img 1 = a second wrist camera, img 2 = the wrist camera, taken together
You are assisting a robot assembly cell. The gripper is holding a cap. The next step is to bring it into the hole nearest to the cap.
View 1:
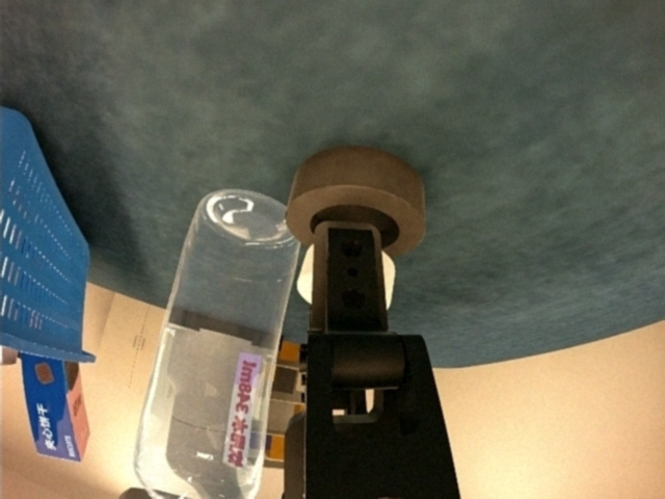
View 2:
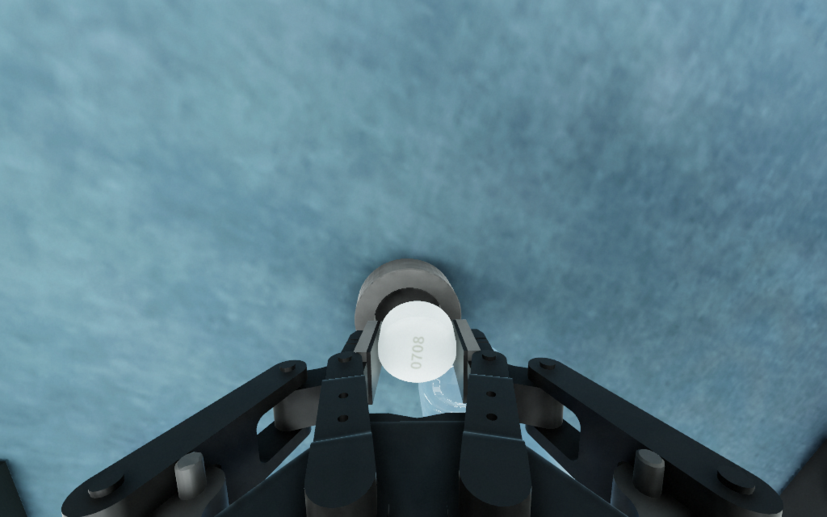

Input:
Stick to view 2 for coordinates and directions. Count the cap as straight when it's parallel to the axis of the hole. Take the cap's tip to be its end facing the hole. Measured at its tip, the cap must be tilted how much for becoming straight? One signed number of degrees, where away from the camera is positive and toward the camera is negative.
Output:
+5°

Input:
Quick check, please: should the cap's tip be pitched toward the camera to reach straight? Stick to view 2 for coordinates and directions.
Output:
No

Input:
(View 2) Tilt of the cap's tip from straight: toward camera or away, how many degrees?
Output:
Toward, 5°

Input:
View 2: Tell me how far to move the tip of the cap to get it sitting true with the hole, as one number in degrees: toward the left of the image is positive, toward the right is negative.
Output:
6°

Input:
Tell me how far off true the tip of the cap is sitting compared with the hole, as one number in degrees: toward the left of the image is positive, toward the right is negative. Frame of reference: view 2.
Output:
-6°

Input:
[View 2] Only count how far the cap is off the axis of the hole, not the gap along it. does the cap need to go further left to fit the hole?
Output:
yes

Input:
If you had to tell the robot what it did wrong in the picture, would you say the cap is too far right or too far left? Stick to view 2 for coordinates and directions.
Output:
I'd say it's too far right.
